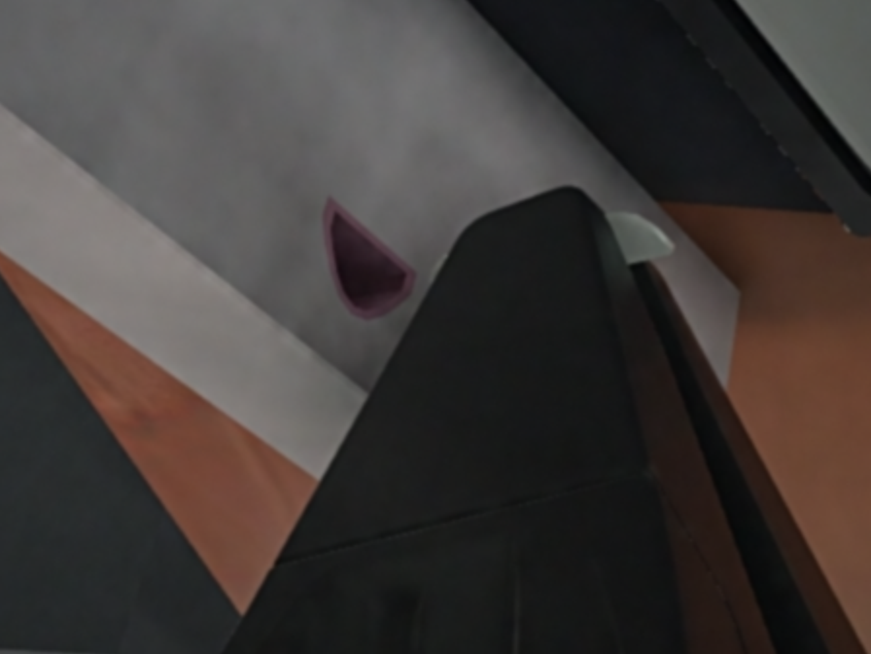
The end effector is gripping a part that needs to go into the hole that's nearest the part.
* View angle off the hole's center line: 51 degrees
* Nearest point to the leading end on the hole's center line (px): [431, 261]
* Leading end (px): [435, 282]
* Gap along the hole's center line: 7.4 mm
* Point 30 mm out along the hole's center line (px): [671, 217]
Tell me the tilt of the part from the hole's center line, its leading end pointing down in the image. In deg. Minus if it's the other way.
+1
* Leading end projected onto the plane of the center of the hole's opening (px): [366, 294]
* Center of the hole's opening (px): [362, 274]
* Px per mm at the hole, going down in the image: 11.8
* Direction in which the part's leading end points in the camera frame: [-0.76, 0.19, 0.62]
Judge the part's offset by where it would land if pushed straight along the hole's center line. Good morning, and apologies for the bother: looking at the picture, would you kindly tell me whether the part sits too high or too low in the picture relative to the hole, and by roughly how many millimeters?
Too low, by 1.8 mm
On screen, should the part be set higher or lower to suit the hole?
higher
